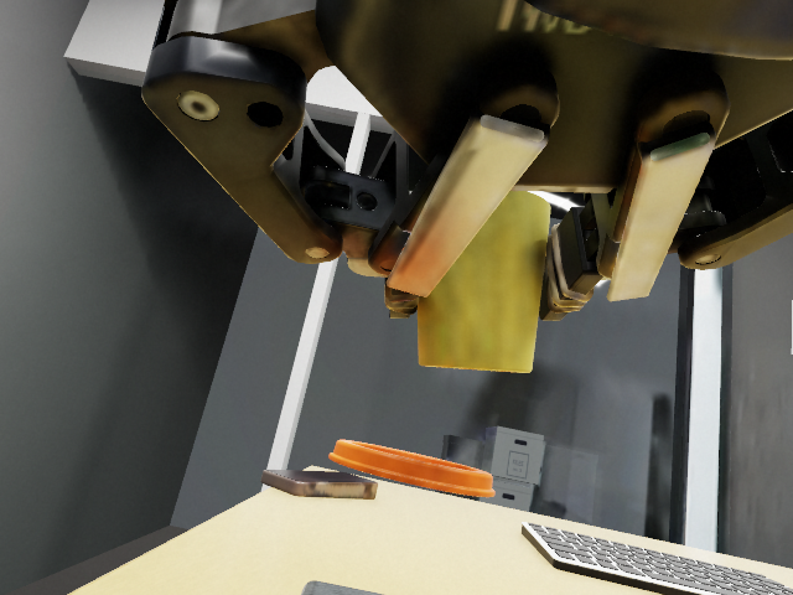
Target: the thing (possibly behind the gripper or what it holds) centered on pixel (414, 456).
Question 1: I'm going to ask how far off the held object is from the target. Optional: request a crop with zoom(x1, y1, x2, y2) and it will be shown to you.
zoom(290, 145, 740, 595)
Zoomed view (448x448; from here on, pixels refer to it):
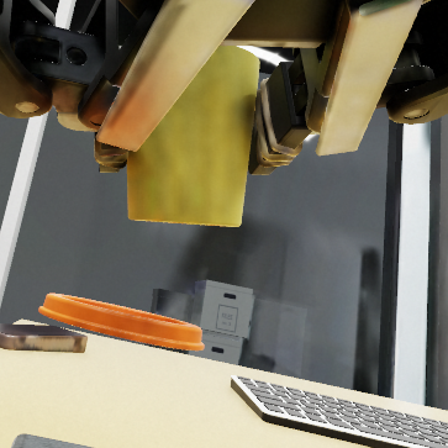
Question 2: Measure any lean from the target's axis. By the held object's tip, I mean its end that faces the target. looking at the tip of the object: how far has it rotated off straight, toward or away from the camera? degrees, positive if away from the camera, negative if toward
+7.5°
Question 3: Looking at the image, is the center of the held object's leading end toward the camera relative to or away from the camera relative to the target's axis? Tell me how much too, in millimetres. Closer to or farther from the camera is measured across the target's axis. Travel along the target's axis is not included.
Can't tell exactly from this view: probably between 20 mm toward and 7 mm away. A closer look or another angle would help.
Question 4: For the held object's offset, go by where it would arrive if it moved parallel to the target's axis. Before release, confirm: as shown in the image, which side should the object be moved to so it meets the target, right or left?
Left
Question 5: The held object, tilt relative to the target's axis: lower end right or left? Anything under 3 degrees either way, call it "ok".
Right
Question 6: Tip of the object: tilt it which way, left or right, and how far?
7.0° to the left
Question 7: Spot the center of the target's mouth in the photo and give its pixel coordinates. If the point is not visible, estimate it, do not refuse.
(123, 310)
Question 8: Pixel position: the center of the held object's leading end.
(183, 223)
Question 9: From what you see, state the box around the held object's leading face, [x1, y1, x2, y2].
[127, 219, 241, 227]
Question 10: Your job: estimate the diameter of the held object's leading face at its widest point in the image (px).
114 px
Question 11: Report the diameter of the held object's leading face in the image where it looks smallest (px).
2 px
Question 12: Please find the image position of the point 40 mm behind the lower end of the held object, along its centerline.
(188, 103)
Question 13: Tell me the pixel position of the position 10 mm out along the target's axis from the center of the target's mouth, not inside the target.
(129, 278)
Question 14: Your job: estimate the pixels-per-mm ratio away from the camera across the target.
0.2
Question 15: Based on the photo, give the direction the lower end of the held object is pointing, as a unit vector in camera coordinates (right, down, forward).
[-0.07, 0.99, -0.14]
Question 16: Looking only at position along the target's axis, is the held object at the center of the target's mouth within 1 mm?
No
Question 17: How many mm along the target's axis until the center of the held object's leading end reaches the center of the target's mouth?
30 mm
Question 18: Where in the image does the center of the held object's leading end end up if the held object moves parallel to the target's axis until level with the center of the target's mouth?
(167, 319)
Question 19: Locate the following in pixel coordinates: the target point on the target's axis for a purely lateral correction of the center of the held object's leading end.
(141, 215)
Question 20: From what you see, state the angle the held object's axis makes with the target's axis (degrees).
10.2 degrees
